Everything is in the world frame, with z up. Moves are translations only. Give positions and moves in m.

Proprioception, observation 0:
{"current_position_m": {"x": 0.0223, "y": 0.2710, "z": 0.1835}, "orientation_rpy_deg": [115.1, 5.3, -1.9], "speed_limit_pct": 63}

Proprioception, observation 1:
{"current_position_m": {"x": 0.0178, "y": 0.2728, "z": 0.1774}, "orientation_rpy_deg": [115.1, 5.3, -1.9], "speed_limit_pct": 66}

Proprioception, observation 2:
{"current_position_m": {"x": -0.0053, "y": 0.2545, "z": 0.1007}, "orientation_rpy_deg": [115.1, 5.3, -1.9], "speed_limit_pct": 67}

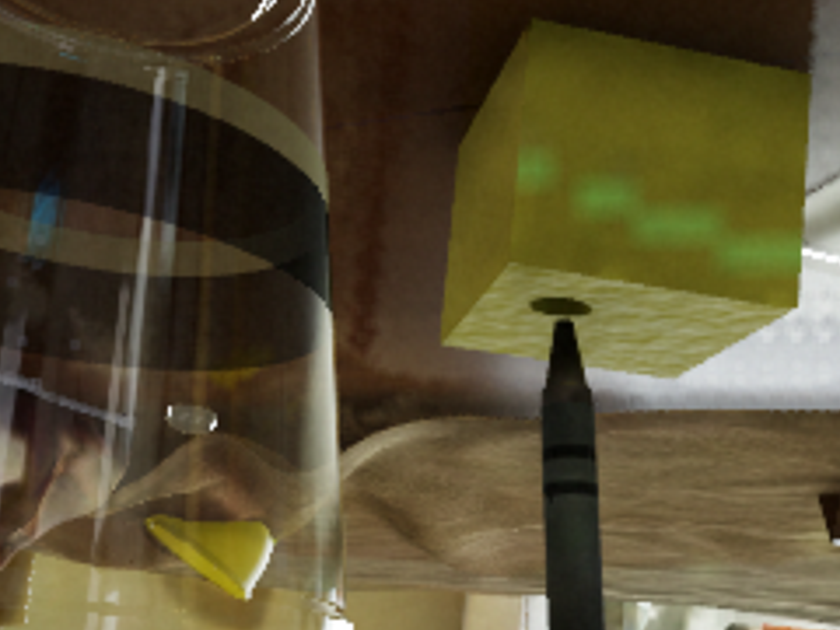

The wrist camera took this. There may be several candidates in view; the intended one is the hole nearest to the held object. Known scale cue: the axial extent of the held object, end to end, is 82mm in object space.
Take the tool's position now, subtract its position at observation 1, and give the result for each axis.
{"x": -0.0231, "y": -0.0183, "z": -0.0767}
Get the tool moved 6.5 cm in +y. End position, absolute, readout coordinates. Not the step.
{"x": -0.0053, "y": 0.3195, "z": 0.1007}
